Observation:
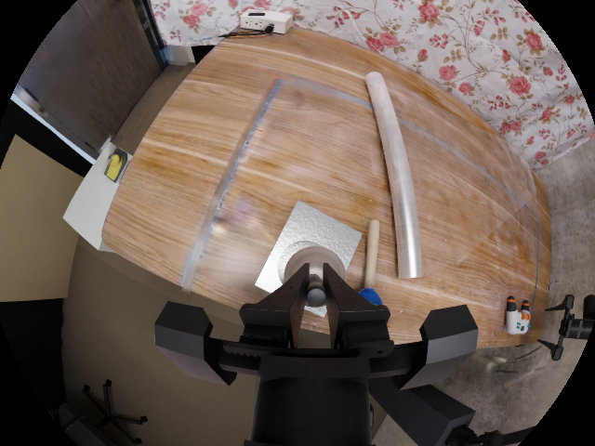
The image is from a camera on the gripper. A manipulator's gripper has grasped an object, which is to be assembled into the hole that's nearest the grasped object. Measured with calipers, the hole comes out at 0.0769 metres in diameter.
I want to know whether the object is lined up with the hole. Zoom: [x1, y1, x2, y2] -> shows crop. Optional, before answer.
[230, 190, 430, 390]
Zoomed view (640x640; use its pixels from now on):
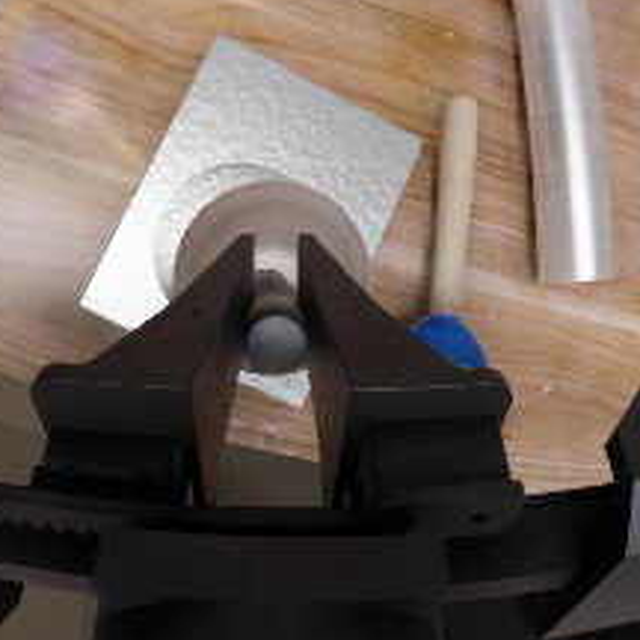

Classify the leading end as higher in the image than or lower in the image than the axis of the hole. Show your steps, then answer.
Leading end at (272, 278), hole at (242, 251)
Gap along the axis ≈ 32.6 mm
Pushed straight in, it lands at (256, 274)
Its miss has a component of 23.2 px down in the image
Scale that way ≈ 2.32 px/mm
Offset = 23.2 / 2.32 = 10.0 mm
Final answer: lower

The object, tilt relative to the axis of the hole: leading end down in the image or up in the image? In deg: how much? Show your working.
Leading end at (272, 278)
50 mm back along its center line: (273, 294)
If it were straight, that would be at (305, 287)
The difference has a component of 7.2 px down in the image
At about 3.17 px/mm, that's 7.2 / 3.17 = 2.3 mm
Its tail end leans asin(2.3 / 50) = 3° that way, so its leading end points up in the image
Final answer: up, 3°

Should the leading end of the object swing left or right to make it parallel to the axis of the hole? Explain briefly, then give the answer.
Leading end at (272, 278)
50 mm back along its center line: (273, 294)
If it were straight, that would be at (305, 287)
The difference has a component of 31.3 px left
At about 3.13 px/mm, that's 31.3 / 3.13 = 10.0 mm
Its tail end leans asin(10.0 / 50) = 12° that way, so its leading end points right
Final answer: left

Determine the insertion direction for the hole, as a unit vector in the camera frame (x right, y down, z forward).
[-0.13, 0.19, 0.97]

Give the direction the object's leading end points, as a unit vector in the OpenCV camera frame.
[0.08, 0.15, 0.99]
